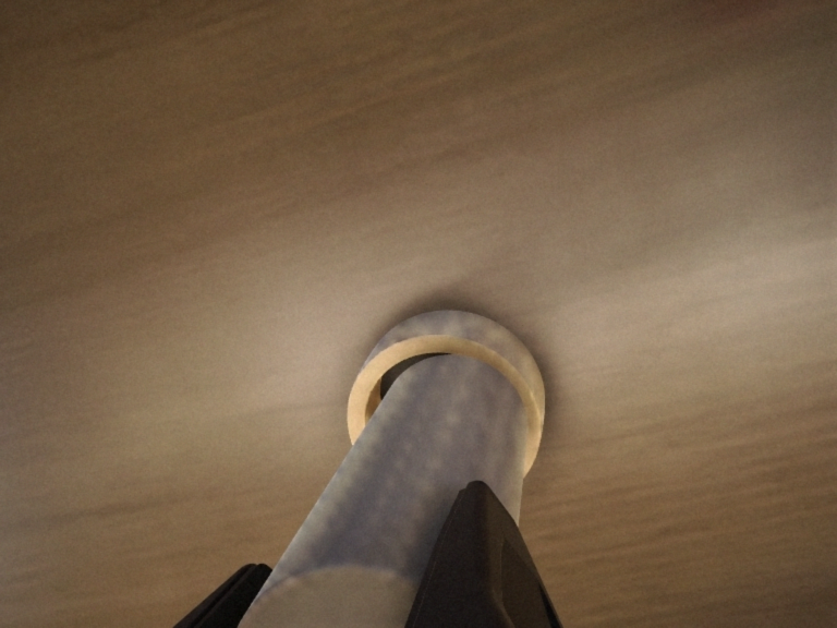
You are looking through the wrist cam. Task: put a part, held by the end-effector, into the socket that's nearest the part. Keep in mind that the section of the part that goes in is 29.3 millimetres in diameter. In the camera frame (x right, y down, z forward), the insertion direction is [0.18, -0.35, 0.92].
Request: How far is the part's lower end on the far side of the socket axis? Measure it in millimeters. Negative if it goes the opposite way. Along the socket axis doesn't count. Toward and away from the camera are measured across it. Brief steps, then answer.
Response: Leading end at [453, 424], socket at [441, 426]
Gap along the axis ≈ 5.2 mm
Pushed straight in, it lands at [457, 413]
Its miss has a component of 17.6 px closer to the camera
Scale that way ≈ 4.33 px/mm
Offset = 17.6 / 4.33 = 4.1 mm
Answer: -4.1

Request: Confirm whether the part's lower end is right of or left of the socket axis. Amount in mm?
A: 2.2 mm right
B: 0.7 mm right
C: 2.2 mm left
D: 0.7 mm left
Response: A

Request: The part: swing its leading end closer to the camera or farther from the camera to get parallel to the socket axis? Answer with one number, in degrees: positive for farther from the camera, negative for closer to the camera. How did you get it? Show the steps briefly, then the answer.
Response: Leading end at [453, 424]
50 mm back along its center line: [418, 534]
If it were straight, that would be at [405, 577]
The difference has a component of 42.9 px closer to the camera
At about 5.6 px/mm, that's 42.9 / 5.6 = 7.7 mm
Its rear end leans asin(7.7 / 50) = 9° that way, so its leading end points farther from the camera
Answer: -9
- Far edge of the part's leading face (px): [432, 490]
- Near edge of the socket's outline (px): [464, 357]
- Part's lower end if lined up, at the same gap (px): [437, 438]
